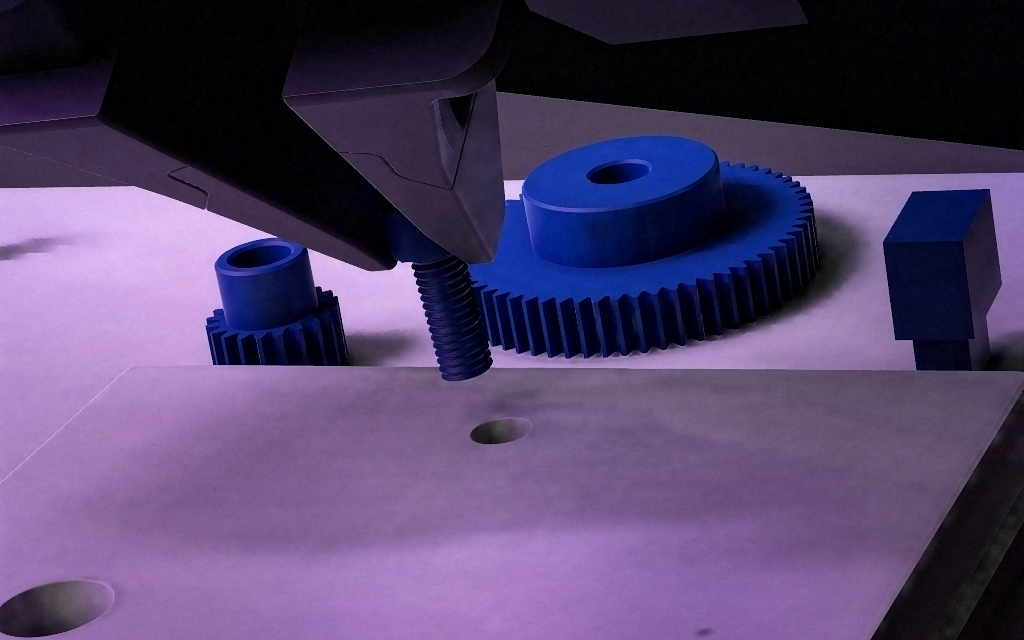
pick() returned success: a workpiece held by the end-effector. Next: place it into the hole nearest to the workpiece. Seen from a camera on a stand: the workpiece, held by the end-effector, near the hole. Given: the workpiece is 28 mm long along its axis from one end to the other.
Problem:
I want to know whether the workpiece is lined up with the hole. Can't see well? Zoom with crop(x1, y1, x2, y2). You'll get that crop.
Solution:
crop(320, 220, 660, 560)
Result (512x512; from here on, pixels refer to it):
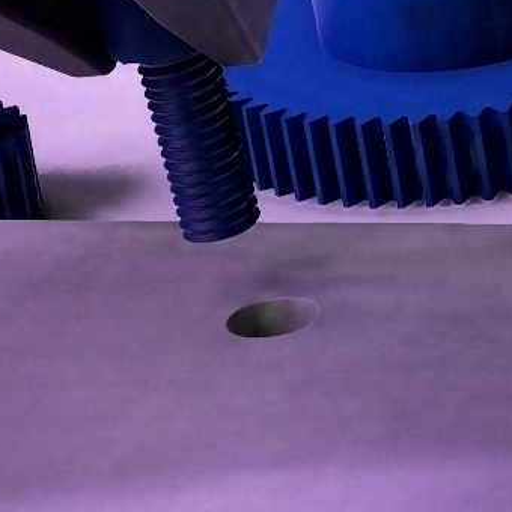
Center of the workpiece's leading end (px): (221, 225)
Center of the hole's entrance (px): (272, 316)
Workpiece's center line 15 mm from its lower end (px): (185, 87)
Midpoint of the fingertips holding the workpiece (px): (169, 43)
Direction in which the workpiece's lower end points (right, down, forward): [0.23, 0.91, 0.34]
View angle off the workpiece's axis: 69°
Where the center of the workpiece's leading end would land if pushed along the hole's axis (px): (231, 277)
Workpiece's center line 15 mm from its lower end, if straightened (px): (195, 86)

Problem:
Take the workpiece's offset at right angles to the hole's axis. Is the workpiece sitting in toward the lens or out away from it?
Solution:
out

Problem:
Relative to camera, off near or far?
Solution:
Far

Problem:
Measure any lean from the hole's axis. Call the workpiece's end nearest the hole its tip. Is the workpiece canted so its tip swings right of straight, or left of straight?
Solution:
Right

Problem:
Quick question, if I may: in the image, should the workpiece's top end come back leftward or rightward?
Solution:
It should come back 4° rightward.

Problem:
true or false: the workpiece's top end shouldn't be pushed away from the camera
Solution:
true
